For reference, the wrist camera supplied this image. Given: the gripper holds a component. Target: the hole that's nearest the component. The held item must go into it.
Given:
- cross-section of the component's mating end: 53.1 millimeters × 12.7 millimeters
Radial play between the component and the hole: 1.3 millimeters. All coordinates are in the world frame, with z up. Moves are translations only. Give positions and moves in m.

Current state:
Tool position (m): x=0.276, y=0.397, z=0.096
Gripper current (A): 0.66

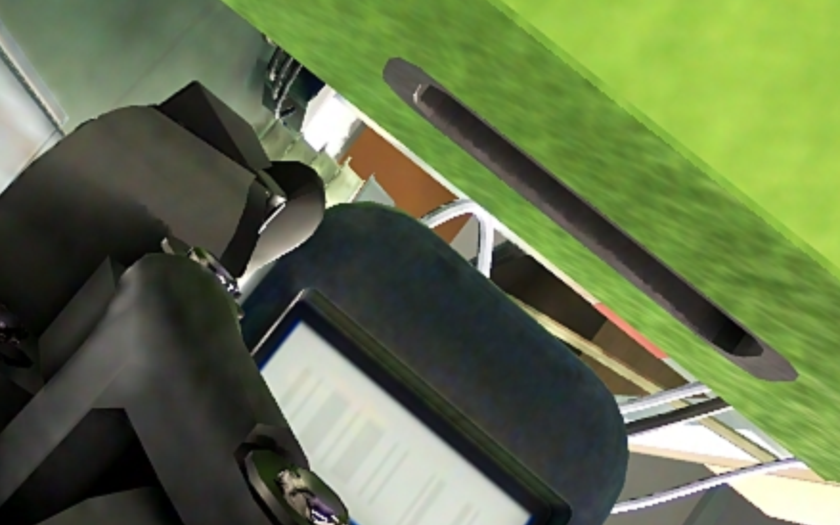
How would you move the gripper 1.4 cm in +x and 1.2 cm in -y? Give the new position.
x=0.290, y=0.385, z=0.096
